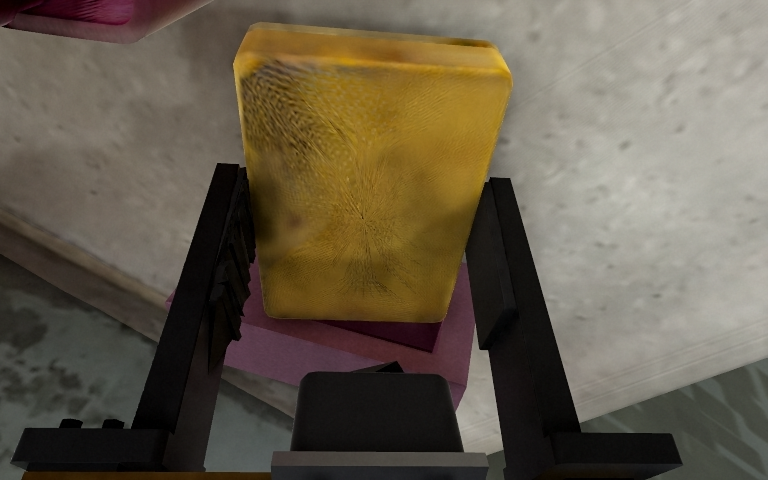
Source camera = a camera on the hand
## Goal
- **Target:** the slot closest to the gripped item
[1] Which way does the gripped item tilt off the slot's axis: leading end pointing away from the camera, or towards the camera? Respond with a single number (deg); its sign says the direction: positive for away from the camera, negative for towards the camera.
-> -0.4

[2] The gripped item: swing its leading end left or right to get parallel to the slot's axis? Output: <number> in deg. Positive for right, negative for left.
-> -0.9

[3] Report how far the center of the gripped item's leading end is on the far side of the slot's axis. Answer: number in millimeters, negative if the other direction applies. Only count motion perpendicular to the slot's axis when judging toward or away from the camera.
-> 3.0

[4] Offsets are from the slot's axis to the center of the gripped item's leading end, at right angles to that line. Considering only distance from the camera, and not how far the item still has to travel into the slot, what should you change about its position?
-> Move it closer to the camera

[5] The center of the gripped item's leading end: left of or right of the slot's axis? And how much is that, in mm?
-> 0.0 mm

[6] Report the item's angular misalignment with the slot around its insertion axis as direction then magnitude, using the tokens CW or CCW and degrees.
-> CCW 16.0
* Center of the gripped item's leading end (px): (356, 300)
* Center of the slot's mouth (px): (355, 308)
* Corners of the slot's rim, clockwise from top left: (283, 267), (445, 310), (436, 354), (261, 306)
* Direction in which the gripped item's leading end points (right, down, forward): [-0.09, 0.73, 0.68]
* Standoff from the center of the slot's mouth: 1.3 mm
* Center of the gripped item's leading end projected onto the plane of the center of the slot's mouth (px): (356, 302)
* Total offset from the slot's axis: 3.0 mm
